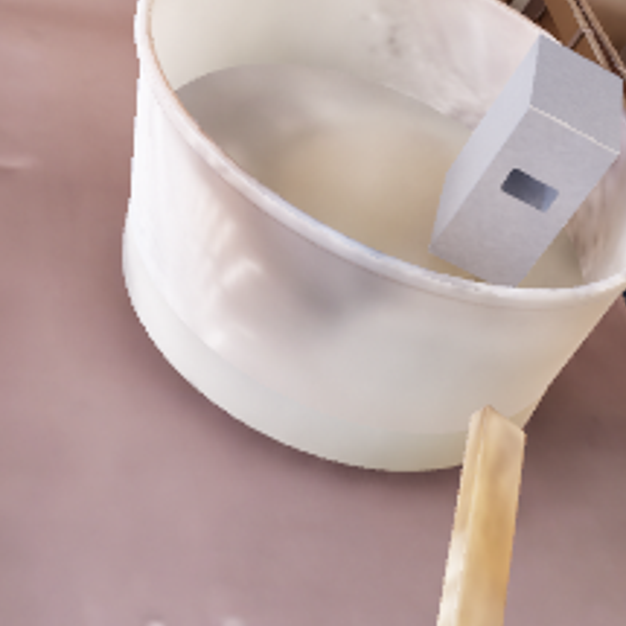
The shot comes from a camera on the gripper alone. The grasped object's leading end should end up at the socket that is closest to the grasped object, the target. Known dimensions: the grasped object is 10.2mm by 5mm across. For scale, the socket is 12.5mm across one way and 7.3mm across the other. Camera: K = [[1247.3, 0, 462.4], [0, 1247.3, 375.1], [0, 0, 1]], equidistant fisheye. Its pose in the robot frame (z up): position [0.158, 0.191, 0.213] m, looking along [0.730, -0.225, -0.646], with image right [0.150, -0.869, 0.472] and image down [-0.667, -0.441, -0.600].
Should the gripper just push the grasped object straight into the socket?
No. Roll the grasped object 14° counterclockwise, as seen from its rear end. Then push it straight in.
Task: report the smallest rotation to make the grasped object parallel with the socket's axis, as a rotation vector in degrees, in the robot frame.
[0, -1, 0]
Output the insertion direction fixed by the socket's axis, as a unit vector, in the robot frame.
[1.00, 0.03, 0.00]
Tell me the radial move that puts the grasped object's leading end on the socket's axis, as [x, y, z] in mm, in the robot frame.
[0.0, 0.3, -0.2]
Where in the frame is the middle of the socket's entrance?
(529, 190)
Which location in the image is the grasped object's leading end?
(498, 423)
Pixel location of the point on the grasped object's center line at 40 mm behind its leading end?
(474, 596)
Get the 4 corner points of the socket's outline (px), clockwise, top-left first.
(513, 167), (561, 192), (544, 213), (498, 189)
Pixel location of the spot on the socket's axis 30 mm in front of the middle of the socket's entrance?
(518, 271)
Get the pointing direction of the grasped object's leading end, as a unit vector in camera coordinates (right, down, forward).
[0.12, -0.67, 0.73]
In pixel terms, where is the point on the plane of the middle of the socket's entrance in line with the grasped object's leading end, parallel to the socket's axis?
(531, 190)
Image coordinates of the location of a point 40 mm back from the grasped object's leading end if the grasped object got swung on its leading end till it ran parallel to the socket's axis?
(473, 598)
